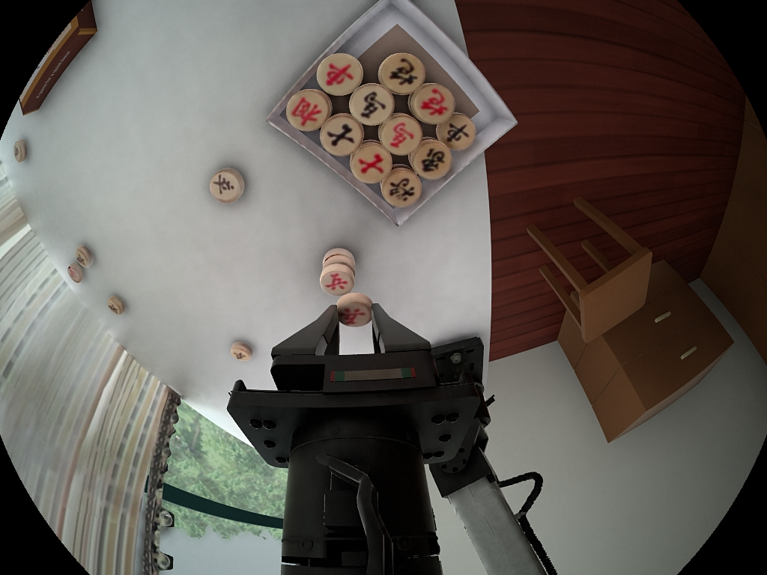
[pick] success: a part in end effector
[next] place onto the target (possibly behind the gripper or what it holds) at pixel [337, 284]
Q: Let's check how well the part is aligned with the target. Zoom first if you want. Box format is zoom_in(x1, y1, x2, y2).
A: zoom_in(290, 230, 410, 350)
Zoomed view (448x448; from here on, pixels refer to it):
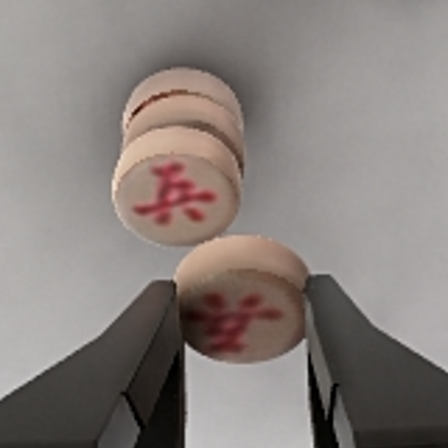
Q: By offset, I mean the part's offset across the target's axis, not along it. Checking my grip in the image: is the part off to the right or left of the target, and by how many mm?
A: Right, 13.5 mm
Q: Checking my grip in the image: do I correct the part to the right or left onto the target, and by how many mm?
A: Left, 13.5 mm
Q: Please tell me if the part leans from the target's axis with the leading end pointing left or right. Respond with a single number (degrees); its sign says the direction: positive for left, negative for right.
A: -0.1
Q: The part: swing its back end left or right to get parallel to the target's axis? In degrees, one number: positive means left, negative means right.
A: -0.1
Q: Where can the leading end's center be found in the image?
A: (242, 282)
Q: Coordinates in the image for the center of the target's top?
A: (176, 204)
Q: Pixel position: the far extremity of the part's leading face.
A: (239, 329)
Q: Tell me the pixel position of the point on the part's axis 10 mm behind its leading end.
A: (243, 321)
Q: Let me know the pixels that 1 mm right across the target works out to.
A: 4.9
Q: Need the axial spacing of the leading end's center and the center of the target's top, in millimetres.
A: 22.9 mm
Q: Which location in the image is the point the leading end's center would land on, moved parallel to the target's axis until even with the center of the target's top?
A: (242, 205)
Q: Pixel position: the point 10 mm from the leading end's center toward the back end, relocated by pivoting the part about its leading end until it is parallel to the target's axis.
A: (243, 320)
